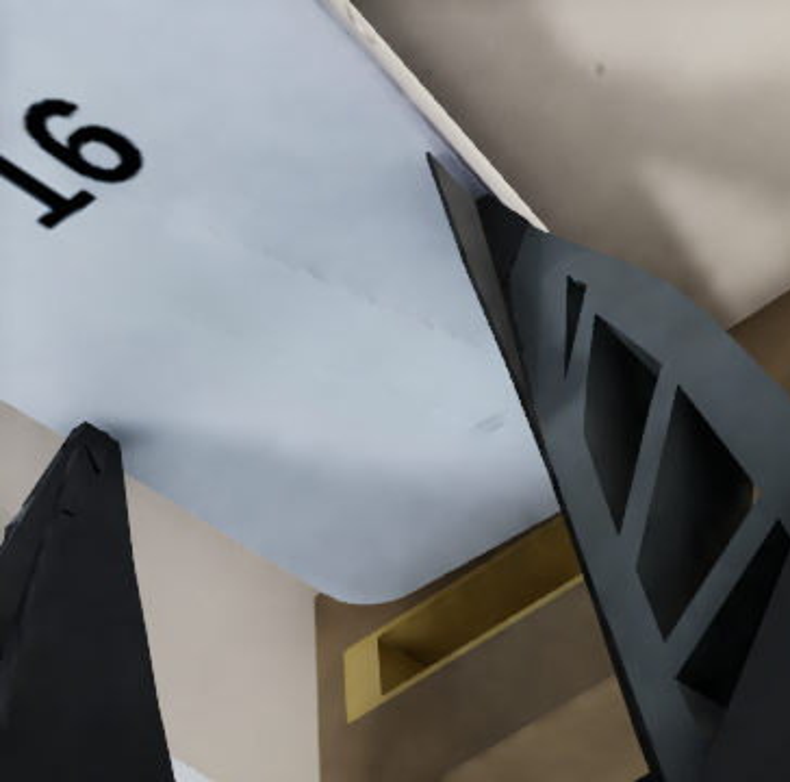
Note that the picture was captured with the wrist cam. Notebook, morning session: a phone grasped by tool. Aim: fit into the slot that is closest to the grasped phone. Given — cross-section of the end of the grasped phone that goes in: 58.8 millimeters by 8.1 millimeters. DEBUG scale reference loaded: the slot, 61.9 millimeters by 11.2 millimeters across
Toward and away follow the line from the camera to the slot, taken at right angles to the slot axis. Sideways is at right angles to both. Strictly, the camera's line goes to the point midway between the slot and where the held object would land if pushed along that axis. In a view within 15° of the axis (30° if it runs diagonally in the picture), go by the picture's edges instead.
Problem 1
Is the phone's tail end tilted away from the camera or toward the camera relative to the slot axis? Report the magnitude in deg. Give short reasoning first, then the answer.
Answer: Leading end at (524, 508)
50 mm back along its center line: (298, 323)
If it were straight, that would be at (274, 311)
The difference has a component of 23.6 px toward the camera
At about 3.93 px/mm, that's 23.6 / 3.93 = 6.0 mm
Its tail end leans asin(6.0 / 50) = 7° that way, so its leading end points away from the camera
So: Toward, 7 degrees

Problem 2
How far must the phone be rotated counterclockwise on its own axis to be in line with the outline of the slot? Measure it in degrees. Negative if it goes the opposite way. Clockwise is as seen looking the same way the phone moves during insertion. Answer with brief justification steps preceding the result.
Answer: Across its leading end, its midline runs from (382, 586) to (673, 425)
Matched to the slot, that would run from (382, 588) to (673, 423)
So it's rolled about 1° clockwise
So: +1

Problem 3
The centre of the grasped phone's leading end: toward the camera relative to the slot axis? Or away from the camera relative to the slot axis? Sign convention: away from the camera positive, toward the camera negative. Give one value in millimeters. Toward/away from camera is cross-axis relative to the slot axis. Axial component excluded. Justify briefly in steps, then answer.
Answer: Leading end at (524, 508), slot at (541, 565)
Gap along the axis ≈ 5.3 mm
Pushed straight in, it lands at (546, 525)
Its miss has a component of 21.2 px away from the camera
Scale that way ≈ 4.47 px/mm
Offset = 21.2 / 4.47 = 4.7 mm
So: +4.7
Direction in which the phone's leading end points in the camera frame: [0.44, 0.50, 0.75]
